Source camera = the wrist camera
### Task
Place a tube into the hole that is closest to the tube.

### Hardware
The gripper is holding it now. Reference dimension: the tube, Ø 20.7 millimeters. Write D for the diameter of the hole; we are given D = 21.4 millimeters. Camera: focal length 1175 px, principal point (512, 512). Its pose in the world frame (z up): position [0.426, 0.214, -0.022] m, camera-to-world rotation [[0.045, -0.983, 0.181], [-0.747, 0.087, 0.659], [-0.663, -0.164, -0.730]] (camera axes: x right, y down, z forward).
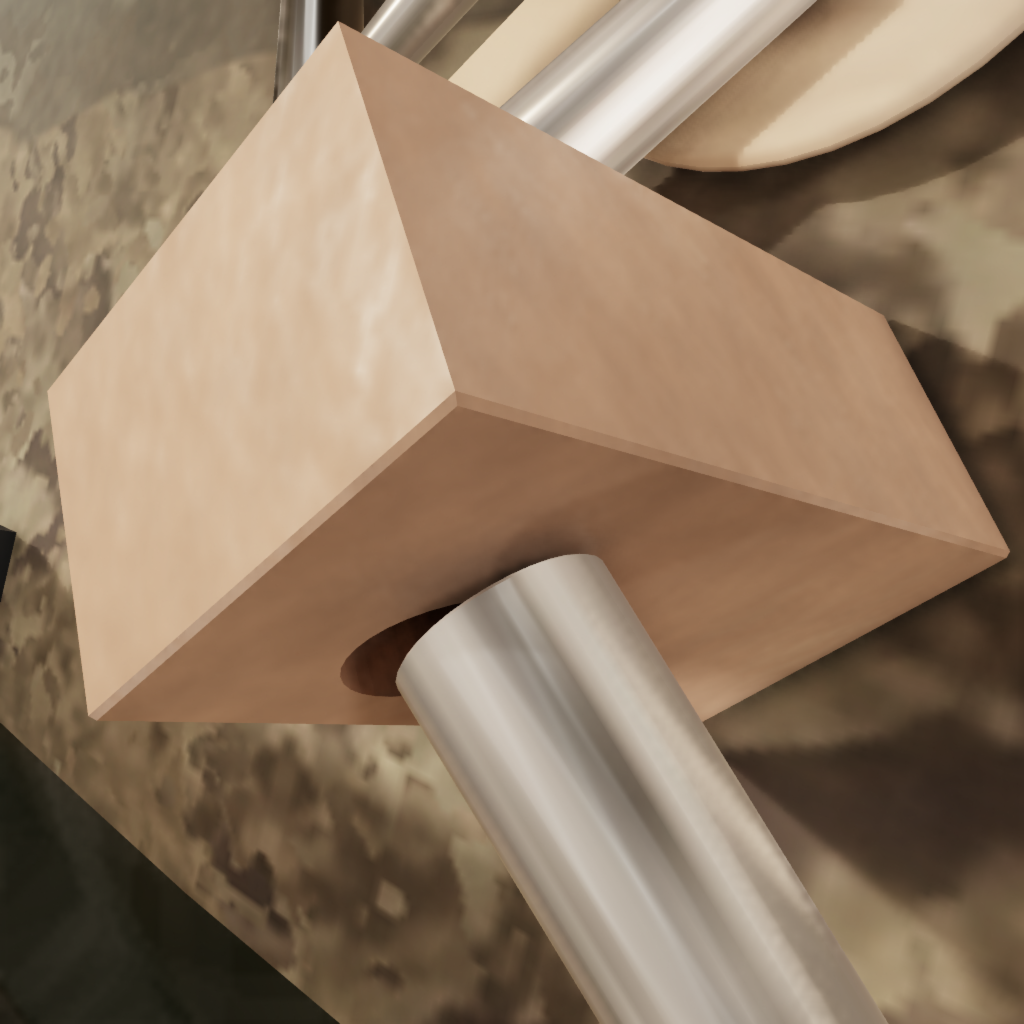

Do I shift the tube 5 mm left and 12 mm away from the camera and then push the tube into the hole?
No. Swing the tube's rear end 14° left and 3° towards the camera, pivoting on its leading end. Then make that move, and push it straight in.
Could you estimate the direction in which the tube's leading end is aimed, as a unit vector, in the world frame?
[0.81, 0.55, 0.19]
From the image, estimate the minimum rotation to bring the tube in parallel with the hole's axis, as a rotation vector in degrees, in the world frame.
[-5, 10, -9]
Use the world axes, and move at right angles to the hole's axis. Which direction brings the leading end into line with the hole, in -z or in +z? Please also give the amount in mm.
6 mm -z
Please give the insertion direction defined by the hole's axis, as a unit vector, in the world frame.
[0.91, 0.42, 0.00]
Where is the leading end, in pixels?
(500, 623)
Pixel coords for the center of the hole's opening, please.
(449, 650)
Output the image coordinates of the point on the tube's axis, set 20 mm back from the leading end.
(624, 826)
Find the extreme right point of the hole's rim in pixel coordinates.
(556, 618)
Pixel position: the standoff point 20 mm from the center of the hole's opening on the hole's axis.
(506, 853)
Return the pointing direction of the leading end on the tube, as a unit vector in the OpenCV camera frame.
[-0.50, -0.78, 0.37]
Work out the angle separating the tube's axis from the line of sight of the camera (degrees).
73
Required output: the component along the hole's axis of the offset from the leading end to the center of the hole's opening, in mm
3
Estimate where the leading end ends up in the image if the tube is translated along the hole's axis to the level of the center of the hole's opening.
(489, 588)
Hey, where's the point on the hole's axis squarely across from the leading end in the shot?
(458, 682)
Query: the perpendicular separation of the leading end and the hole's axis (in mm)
13
